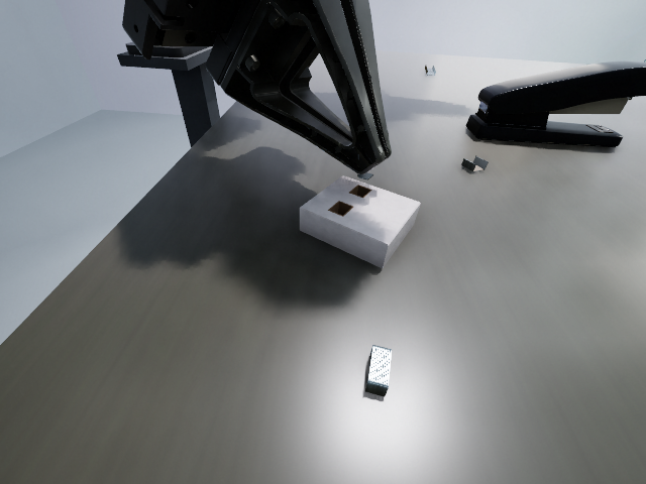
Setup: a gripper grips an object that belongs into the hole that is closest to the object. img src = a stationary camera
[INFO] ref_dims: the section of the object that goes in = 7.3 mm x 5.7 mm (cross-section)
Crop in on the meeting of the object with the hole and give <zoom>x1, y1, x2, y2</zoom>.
<zoom>320, 140, 430, 250</zoom>
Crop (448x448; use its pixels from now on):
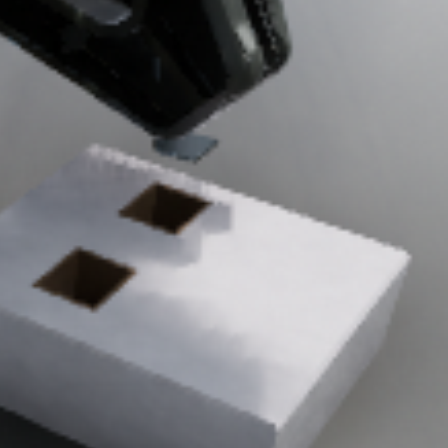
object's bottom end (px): [186, 148]
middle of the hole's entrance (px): [165, 207]
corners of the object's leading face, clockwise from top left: [152, 154], [178, 135], [219, 143], [194, 163]
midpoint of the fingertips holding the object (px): [229, 101]
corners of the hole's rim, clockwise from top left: [122, 213], [156, 184], [207, 202], [175, 232]
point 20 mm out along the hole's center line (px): [189, 48]
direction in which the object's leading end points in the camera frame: [-0.01, 0.83, 0.56]

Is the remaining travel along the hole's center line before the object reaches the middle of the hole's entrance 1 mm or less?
no
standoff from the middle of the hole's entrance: 6.5 mm
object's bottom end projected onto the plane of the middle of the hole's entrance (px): [178, 196]

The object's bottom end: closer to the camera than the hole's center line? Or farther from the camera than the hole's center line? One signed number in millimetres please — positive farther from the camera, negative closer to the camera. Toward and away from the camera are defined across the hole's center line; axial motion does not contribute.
3.1

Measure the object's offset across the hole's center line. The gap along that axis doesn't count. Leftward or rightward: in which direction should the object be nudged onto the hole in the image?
Leftward

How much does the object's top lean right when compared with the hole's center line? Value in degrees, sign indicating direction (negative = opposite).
-3.5

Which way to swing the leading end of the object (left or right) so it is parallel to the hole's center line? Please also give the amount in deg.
left, 3.5°

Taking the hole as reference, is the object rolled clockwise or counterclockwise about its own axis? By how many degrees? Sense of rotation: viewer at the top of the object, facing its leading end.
Hard to tell from this view: probably between 19.0° clockwise and 12.0° counterclockwise. I'd look again from closer, or from another side.

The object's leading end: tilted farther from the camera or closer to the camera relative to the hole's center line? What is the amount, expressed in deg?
closer, 6.3°

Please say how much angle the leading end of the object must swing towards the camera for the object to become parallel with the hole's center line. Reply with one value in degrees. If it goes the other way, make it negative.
-6.3
